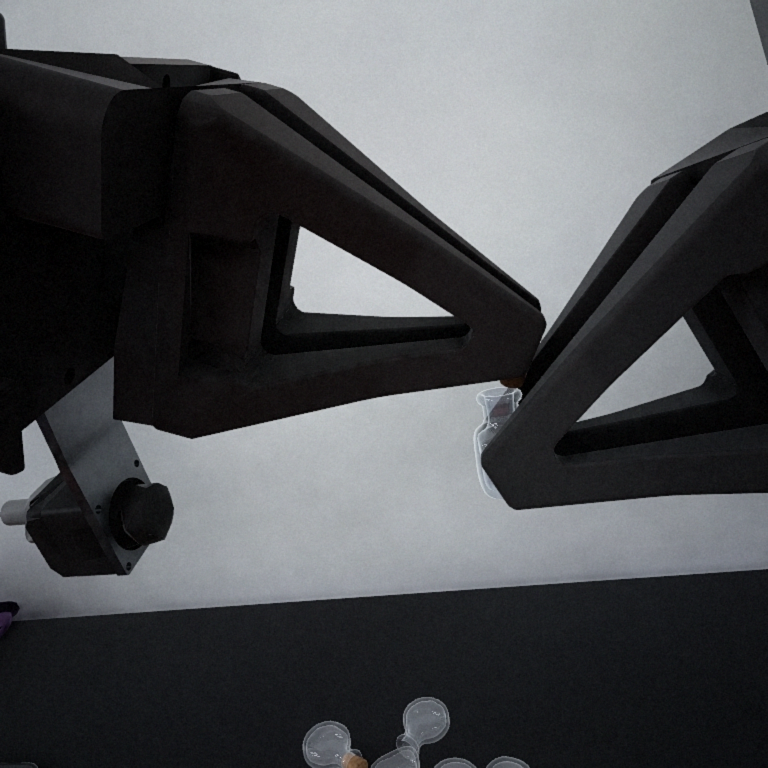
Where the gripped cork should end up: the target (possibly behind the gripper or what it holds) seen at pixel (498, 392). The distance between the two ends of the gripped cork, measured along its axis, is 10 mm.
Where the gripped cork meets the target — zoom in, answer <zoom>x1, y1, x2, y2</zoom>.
<zoom>470, 350, 570, 450</zoom>
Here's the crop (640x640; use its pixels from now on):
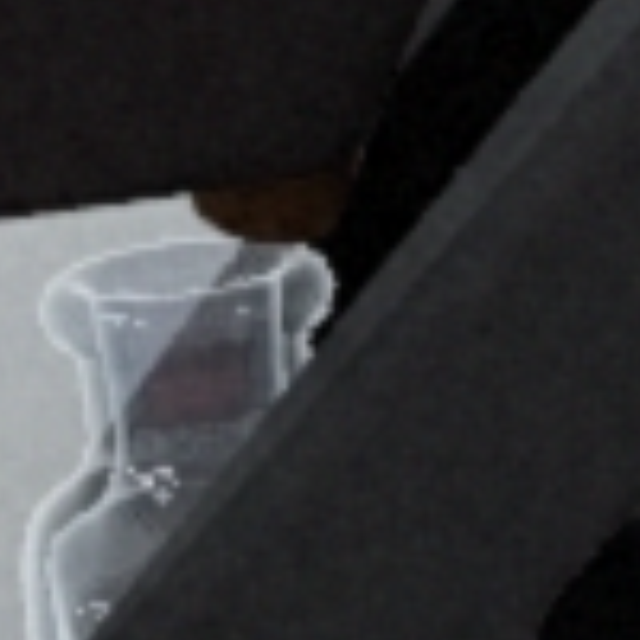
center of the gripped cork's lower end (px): (260, 228)
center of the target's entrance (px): (181, 270)
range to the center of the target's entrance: 13.7 cm
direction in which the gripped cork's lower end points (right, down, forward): [-0.07, 0.94, 0.32]
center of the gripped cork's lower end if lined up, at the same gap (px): (178, 240)
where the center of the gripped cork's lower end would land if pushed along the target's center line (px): (263, 258)
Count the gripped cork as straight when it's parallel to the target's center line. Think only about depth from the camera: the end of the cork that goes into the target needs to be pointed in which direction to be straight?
Toward the camera
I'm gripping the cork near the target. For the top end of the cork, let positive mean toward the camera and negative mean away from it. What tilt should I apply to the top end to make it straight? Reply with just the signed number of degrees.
-5
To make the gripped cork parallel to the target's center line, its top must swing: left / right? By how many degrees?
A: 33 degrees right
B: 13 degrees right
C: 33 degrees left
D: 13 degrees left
D
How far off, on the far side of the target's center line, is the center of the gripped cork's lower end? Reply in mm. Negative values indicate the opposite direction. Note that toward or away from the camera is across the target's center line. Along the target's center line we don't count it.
+0.7
